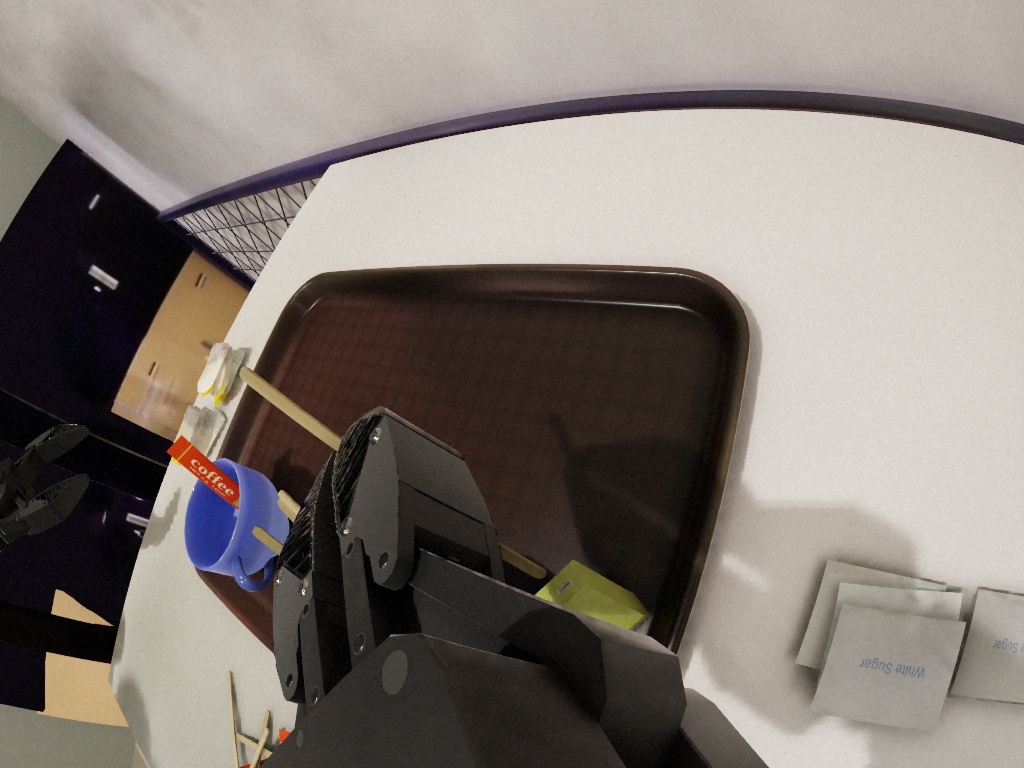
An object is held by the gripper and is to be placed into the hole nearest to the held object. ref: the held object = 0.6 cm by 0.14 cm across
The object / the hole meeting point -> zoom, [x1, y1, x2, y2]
[500, 520, 610, 630]
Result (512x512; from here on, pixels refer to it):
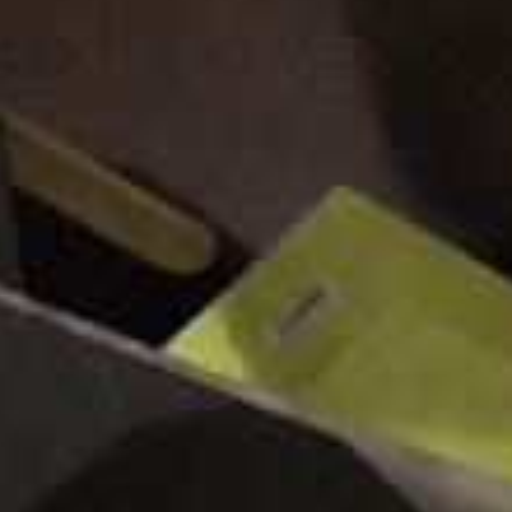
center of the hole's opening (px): (299, 311)
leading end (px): (205, 261)
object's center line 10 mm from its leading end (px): (116, 209)
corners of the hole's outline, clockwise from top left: (270, 327), (322, 279), (330, 295), (277, 343)
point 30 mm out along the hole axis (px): (59, 182)
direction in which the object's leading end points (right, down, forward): [0.78, 0.59, 0.21]
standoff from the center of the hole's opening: 12.4 mm
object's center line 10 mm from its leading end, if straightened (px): (124, 217)
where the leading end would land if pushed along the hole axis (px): (300, 311)
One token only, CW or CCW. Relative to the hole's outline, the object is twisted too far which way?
CW
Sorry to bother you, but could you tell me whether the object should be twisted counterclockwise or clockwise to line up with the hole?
Counterclockwise
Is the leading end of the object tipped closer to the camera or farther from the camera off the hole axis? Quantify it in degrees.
10.4 degrees closer
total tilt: 10.5 degrees
